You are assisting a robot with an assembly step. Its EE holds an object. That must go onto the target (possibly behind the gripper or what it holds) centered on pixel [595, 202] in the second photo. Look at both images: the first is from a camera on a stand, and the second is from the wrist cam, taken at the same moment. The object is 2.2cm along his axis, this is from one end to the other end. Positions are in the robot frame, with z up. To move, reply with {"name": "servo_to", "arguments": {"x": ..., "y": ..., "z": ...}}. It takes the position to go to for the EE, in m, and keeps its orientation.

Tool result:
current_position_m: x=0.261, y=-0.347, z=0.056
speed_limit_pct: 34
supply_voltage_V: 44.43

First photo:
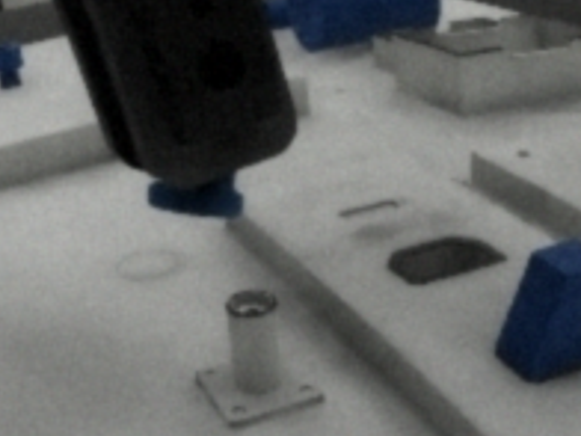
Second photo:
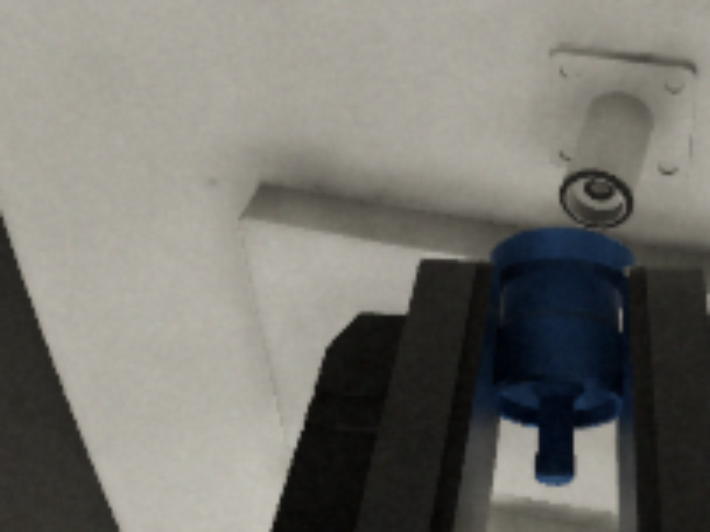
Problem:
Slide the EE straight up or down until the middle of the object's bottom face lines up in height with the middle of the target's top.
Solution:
{"name": "servo_to", "arguments": {"x": 0.261, "y": -0.347, "z": 0.038}}
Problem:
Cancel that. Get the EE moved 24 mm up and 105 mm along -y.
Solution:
{"name": "servo_to", "arguments": {"x": 0.261, "y": -0.452, "z": 0.080}}
